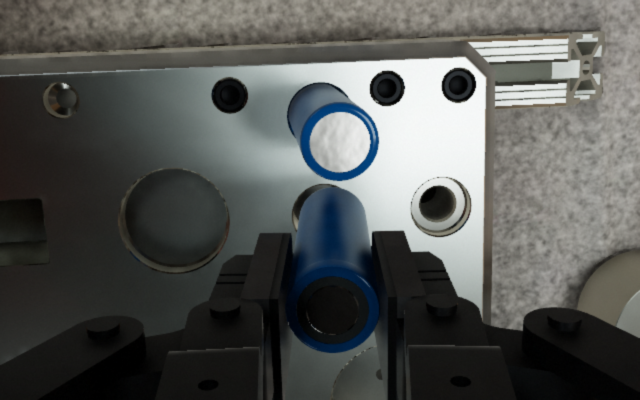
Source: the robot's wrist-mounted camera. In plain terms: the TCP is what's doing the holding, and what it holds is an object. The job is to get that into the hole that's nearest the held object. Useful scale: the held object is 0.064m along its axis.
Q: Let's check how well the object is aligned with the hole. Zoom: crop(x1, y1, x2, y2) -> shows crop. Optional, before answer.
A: crop(230, 100, 450, 320)
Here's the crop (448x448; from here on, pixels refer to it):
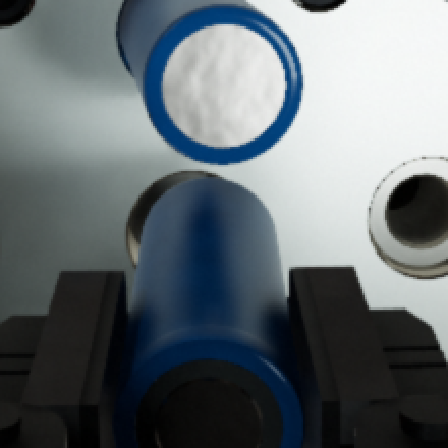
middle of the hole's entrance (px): (191, 235)

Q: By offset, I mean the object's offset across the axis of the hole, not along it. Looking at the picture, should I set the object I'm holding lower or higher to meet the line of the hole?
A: lower
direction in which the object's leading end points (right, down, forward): [0.02, -0.25, 0.97]

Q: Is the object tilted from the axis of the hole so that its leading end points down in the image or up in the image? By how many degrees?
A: up, 1°
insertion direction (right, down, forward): [-0.09, -0.23, 0.97]
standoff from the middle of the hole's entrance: 19 mm

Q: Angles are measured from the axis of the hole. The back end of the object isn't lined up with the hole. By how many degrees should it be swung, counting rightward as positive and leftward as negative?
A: +6°

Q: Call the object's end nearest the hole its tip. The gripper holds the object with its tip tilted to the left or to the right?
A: The tip is tilted to the right.
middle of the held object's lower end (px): (209, 241)
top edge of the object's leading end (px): (209, 175)
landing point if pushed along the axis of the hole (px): (195, 209)
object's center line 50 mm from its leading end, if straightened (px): (263, 364)
